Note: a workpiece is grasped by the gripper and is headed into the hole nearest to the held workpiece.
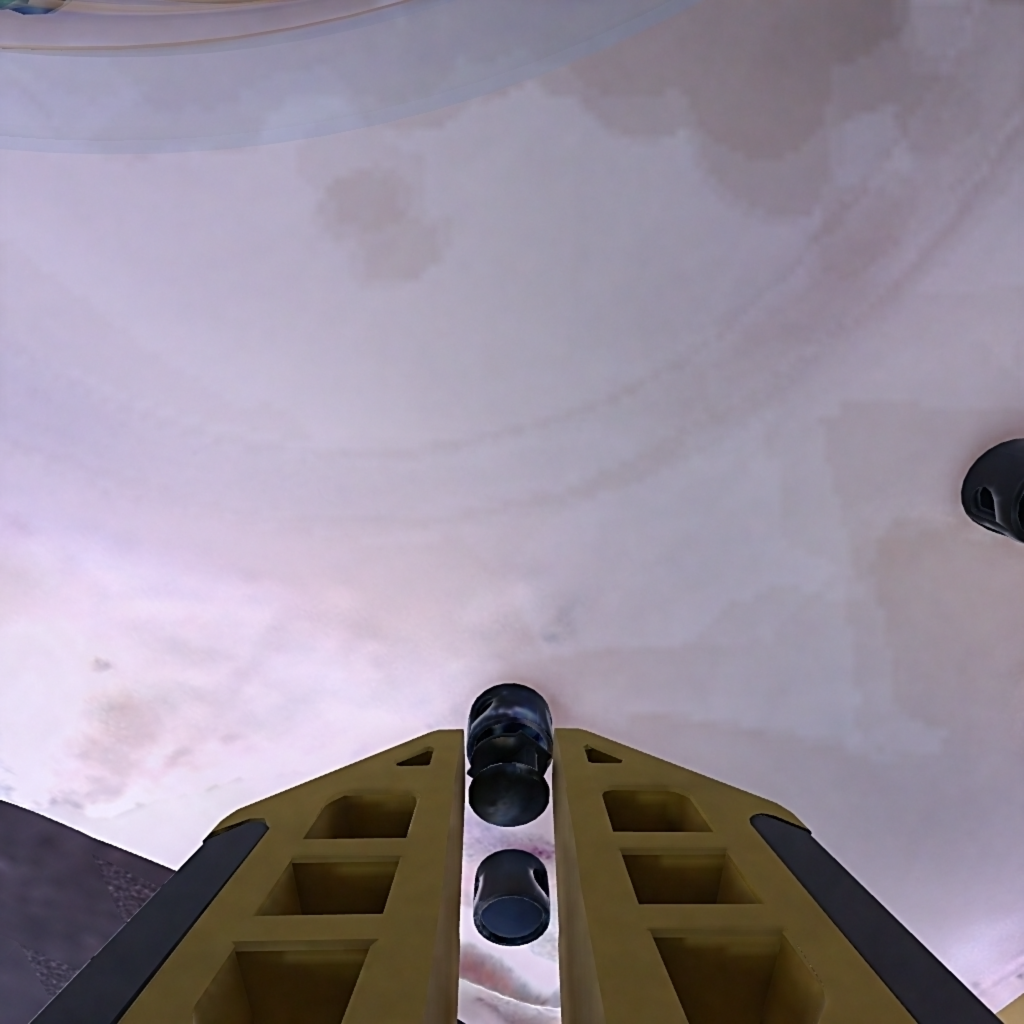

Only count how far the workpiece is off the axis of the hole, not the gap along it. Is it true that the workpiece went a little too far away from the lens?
No
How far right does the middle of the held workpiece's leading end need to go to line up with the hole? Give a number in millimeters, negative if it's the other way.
0.3
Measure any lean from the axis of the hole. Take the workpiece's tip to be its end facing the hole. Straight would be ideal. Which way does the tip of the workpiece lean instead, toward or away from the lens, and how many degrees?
Toward the lens, 5°
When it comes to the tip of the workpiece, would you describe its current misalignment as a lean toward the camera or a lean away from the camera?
Toward
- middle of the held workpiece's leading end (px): [508, 761]
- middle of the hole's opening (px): [510, 753]
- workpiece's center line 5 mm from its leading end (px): [508, 785]
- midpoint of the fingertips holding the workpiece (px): [508, 748]
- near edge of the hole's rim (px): [510, 723]
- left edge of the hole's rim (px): [473, 753]
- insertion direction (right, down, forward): [-0.01, -0.32, 0.95]
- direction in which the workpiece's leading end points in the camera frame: [-0.01, -0.39, 0.92]
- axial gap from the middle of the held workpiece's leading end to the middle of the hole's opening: 5.1 mm
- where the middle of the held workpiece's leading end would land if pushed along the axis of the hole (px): [508, 739]
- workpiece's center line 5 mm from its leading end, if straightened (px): [508, 784]
